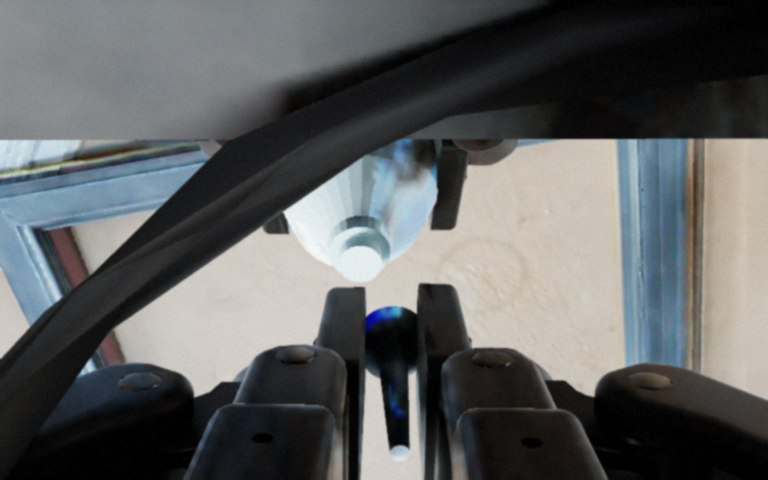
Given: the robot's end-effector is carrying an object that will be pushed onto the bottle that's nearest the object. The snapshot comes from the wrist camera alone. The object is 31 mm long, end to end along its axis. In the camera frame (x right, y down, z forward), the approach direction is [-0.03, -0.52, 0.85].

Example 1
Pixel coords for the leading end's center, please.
(391, 337)
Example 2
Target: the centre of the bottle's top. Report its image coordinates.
(360, 264)
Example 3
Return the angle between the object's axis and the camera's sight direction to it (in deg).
34°
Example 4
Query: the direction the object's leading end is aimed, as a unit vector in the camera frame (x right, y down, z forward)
[-0.04, -0.47, 0.88]
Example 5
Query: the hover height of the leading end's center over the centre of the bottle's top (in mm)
27.2 mm
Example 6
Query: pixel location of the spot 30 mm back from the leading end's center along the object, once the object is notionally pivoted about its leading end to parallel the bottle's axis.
(400, 459)
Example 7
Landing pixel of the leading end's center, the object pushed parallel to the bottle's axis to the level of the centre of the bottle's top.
(386, 255)
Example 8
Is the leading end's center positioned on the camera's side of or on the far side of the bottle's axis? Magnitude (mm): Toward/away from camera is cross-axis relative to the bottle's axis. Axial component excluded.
camera's side, 1.8 mm
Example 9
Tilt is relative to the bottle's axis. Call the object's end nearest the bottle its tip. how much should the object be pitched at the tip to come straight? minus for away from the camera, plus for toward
+4°
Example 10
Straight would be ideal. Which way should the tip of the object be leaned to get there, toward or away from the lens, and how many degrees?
Toward the lens, 4°
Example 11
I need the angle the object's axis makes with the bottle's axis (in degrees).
4°
